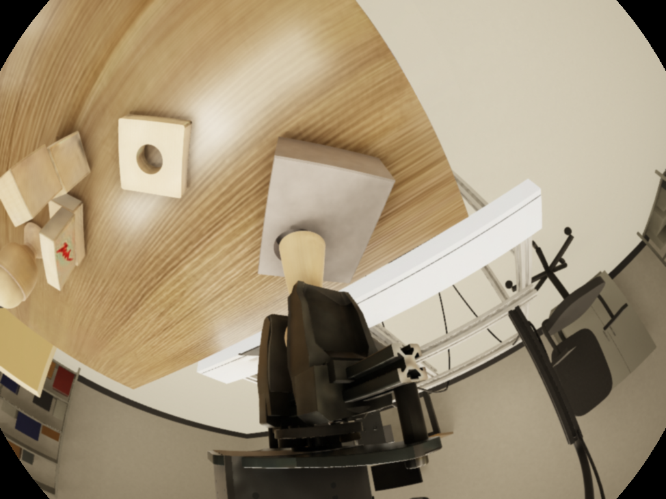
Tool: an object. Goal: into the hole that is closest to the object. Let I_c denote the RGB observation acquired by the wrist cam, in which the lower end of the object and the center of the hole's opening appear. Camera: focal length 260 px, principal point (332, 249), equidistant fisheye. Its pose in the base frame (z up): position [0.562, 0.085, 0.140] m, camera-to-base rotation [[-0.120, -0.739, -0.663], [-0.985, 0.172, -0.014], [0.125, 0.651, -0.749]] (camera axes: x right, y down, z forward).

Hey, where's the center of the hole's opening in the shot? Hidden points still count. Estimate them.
(297, 248)
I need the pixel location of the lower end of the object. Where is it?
(302, 246)
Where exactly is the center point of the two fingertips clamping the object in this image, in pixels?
(306, 305)
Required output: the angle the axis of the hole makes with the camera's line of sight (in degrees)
40.3 degrees
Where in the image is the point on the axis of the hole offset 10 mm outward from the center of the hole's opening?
(298, 260)
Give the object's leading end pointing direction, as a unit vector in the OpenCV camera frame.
[-0.12, -0.76, 0.64]
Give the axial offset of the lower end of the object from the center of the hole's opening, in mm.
5 mm
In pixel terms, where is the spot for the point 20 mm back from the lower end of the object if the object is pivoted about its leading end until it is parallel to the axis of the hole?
(303, 274)
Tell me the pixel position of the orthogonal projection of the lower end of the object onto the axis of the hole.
(297, 253)
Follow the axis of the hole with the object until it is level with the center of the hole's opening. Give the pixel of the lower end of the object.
(301, 241)
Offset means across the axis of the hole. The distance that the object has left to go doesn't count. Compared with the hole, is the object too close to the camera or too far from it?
Too close
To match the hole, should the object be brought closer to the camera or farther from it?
Farther
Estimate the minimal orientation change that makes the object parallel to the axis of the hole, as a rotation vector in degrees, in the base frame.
[1, 9, 0]
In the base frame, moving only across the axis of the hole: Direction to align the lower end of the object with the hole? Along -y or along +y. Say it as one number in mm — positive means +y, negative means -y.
3
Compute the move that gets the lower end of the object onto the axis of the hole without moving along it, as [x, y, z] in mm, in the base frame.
[-4.3, 3.3, 0.0]
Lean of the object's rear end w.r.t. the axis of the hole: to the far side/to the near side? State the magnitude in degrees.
far side, 8.8 degrees
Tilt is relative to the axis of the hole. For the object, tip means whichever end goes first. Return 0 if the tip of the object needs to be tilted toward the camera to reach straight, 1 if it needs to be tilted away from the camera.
1
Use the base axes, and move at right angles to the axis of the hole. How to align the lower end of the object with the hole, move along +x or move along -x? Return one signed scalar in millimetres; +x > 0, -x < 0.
-4
